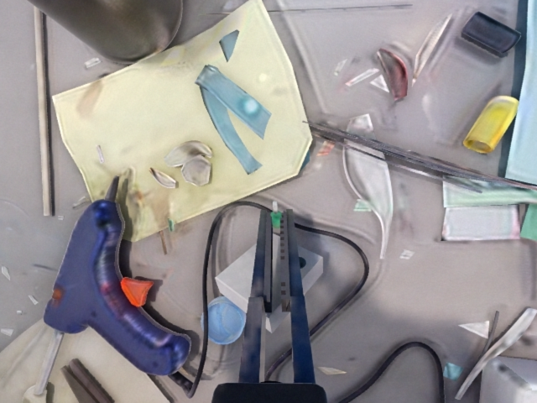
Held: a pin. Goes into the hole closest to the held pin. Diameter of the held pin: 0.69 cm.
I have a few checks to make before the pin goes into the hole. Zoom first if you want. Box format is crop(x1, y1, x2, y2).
crop(220, 200, 340, 320)
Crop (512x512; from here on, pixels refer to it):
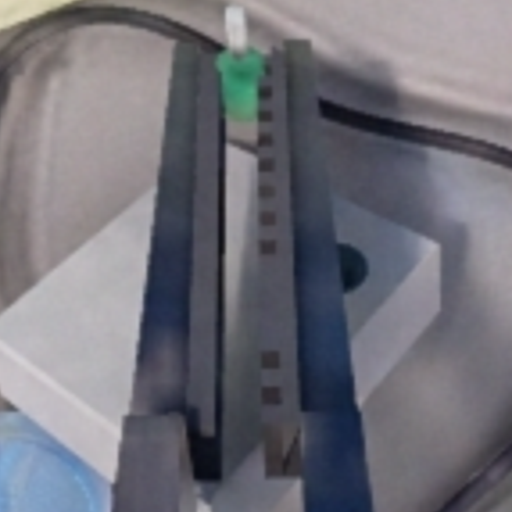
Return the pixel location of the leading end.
(245, 110)
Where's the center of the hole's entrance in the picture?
(332, 268)
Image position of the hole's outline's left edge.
(303, 271)
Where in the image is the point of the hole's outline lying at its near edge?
(335, 290)
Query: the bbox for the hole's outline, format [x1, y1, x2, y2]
[304, 247, 361, 290]
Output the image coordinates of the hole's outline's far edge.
(329, 247)
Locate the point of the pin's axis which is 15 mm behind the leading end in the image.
(235, 19)
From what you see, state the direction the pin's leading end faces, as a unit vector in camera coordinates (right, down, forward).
[0.10, 0.84, 0.53]
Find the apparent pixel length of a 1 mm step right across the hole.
6.9
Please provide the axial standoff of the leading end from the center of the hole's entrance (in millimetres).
26 mm
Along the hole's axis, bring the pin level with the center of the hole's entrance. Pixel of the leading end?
(264, 244)
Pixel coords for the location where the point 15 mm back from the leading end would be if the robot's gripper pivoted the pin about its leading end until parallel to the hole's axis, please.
(232, 20)
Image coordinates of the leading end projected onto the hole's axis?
(319, 131)
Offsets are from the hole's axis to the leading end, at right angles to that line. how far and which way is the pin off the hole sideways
10 mm left
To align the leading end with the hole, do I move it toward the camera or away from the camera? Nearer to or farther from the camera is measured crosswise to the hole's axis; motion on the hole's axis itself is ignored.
Toward
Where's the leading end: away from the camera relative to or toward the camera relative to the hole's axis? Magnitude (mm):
Away, 6 mm
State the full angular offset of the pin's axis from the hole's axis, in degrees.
2°
